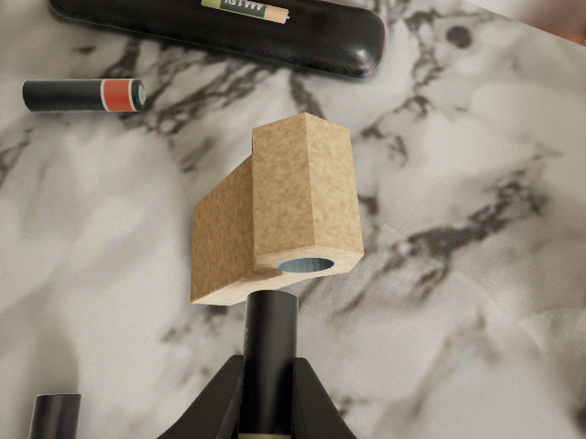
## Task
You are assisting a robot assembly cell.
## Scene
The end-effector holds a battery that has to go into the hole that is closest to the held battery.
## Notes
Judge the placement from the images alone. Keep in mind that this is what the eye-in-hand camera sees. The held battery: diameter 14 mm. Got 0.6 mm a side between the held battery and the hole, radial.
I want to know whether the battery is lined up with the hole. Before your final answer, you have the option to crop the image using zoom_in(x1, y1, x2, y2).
zoom_in(90, 129, 400, 439)
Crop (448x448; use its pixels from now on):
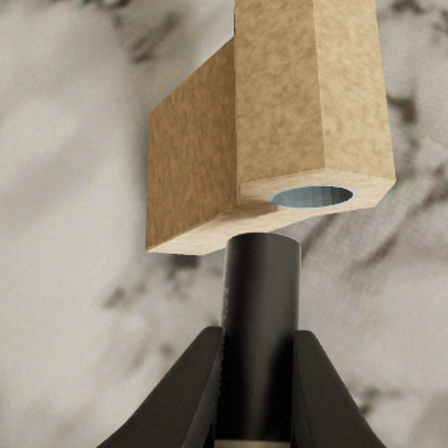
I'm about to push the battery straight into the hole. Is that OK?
Not yet. Swing the battery's rear end 5° right and 6° to the far side, pivoting on its leading end. Shift the battery 0.0096 m right and 0.0016 m to the near side. Then slide it straight in.
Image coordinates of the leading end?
(263, 242)
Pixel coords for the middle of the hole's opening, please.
(312, 197)
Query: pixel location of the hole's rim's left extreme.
(272, 199)
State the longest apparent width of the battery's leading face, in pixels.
75 px
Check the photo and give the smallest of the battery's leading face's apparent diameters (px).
23 px
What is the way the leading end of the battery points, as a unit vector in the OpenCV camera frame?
[0.03, -0.89, 0.46]
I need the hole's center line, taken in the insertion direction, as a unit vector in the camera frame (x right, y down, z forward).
[-0.05, -0.93, 0.37]
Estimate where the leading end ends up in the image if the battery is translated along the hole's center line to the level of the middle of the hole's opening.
(262, 202)
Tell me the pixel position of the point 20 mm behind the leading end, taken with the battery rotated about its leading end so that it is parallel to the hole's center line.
(267, 355)
